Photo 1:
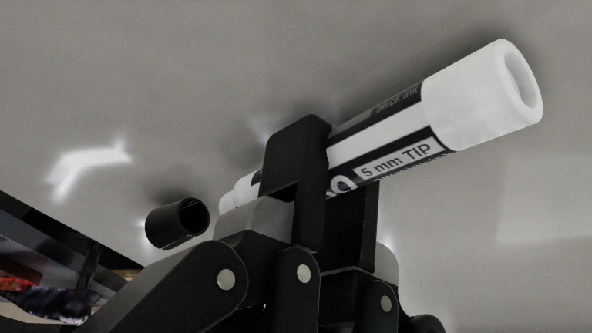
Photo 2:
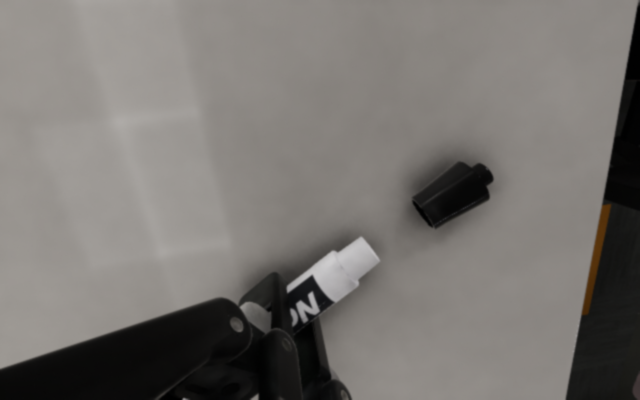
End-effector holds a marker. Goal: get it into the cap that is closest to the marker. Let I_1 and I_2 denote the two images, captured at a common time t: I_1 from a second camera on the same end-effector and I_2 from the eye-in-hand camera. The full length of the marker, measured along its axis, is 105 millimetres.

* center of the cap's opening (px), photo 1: (193, 216)
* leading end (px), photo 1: (233, 209)
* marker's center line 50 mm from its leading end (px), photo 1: (329, 165)
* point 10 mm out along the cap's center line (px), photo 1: (208, 210)
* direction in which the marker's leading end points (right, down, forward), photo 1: [-0.65, 0.31, 0.70]
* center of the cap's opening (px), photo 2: (422, 213)
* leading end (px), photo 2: (370, 248)
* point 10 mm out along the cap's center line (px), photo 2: (401, 228)
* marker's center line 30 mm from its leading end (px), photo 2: (311, 294)
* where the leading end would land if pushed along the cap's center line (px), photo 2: (423, 213)
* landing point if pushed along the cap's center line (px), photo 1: (195, 223)
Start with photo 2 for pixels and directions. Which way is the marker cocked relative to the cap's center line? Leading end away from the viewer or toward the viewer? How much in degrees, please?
toward, 1°
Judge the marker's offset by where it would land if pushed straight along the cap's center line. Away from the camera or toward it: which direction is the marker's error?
Toward the camera.
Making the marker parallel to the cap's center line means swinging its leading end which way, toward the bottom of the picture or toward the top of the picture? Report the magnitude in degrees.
down, 4°
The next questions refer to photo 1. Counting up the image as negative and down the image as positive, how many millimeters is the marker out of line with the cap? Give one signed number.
+3 mm
